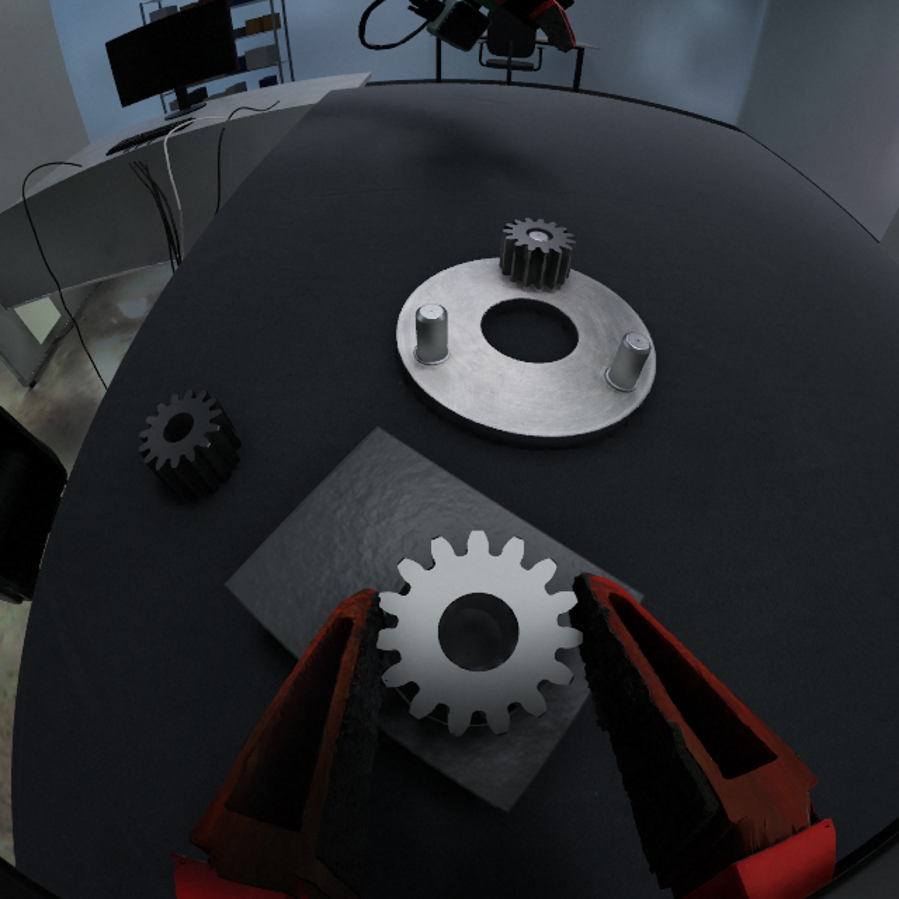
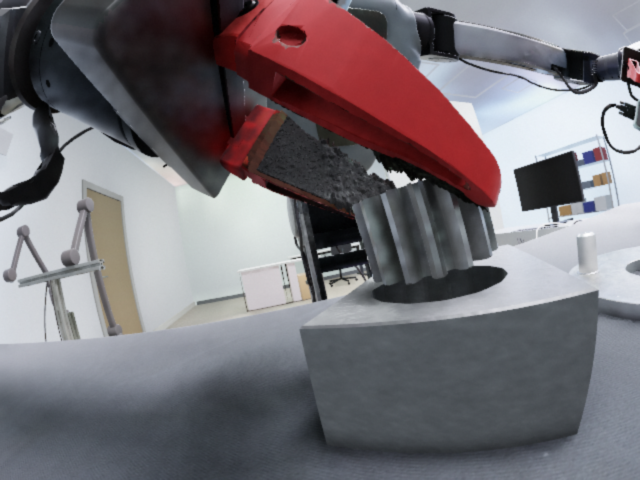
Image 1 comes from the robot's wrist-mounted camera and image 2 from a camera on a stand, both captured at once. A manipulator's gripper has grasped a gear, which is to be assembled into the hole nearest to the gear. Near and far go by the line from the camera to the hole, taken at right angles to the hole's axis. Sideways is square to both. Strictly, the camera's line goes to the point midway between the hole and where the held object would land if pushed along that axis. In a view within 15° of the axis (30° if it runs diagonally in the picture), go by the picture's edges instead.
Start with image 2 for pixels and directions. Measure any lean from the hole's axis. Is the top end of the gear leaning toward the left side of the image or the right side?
Left side
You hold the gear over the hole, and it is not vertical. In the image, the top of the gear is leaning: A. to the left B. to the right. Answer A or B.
A
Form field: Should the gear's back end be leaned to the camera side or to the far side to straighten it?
The back end should be leaned 4° to the far side.
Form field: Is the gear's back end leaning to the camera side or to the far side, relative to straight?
The back end leans 4° to the camera side.
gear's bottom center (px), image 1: (470, 638)
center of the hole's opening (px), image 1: (468, 641)
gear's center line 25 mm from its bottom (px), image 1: (478, 631)
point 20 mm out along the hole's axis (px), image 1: (473, 627)
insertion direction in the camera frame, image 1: [-0.01, 0.55, 0.84]
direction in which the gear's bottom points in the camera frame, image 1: [-0.01, 0.46, 0.89]
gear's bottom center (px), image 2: (435, 262)
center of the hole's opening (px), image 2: (438, 281)
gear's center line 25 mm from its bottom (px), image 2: (414, 187)
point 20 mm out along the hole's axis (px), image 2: (429, 221)
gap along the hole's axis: 7 mm
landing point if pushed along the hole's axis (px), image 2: (438, 281)
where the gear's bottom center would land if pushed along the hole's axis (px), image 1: (469, 642)
